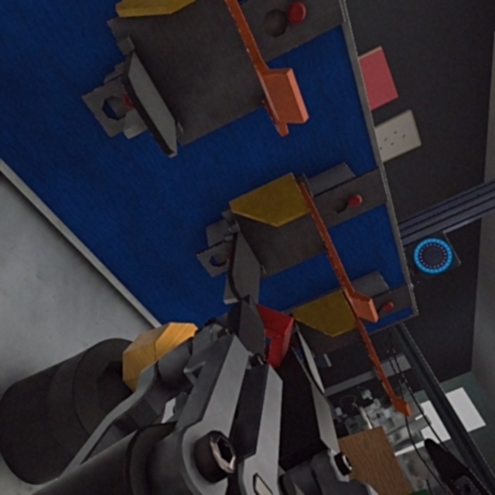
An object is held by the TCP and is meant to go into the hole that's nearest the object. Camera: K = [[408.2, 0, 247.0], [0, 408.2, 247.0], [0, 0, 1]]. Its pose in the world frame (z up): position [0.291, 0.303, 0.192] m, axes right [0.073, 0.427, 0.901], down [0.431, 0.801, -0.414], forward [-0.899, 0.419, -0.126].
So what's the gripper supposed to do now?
Tilt the object's tail end 5 degrees up in the image and 11 degrees farther from the camera, pivoting on its leading end. Shift the object 6 mm down in the image. Then push it straight in.
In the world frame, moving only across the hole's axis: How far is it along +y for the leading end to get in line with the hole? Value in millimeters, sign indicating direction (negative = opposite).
5
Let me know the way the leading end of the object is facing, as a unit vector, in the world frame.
[-0.48, 0.25, -0.84]
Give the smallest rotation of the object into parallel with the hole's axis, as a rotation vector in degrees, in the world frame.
[-2, -11, -2]
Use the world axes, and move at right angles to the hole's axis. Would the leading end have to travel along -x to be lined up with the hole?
no
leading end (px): (151, 366)
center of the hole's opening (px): (124, 391)
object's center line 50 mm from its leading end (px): (209, 349)
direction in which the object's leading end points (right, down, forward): [-0.68, 0.34, 0.65]
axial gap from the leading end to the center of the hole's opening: 27 mm
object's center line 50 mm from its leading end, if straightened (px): (218, 335)
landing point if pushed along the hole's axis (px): (120, 380)
